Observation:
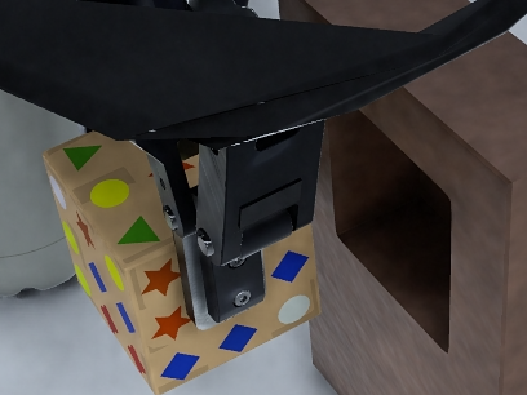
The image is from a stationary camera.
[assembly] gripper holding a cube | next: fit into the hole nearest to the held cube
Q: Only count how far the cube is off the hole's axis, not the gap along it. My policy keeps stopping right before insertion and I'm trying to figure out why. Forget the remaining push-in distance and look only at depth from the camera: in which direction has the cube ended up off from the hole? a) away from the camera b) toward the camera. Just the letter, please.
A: a
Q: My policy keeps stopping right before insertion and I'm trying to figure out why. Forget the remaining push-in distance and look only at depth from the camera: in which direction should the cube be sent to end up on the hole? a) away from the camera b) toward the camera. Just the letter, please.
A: b
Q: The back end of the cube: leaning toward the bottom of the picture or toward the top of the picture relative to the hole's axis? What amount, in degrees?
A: 1° down
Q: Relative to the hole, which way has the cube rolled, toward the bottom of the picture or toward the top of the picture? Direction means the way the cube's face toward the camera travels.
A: Down
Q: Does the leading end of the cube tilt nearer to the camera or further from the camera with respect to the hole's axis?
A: Nearer
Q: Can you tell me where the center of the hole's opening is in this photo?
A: (387, 218)
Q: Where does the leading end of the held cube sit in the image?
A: (269, 195)
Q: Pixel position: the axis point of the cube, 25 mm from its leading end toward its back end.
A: (192, 232)
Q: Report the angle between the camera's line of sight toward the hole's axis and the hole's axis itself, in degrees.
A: 67
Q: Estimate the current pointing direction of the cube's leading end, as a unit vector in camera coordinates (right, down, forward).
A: [0.87, -0.42, 0.27]
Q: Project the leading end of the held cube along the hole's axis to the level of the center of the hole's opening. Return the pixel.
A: (328, 169)
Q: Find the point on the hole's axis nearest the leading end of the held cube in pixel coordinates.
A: (324, 246)
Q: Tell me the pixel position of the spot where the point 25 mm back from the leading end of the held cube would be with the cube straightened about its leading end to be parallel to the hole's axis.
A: (191, 229)
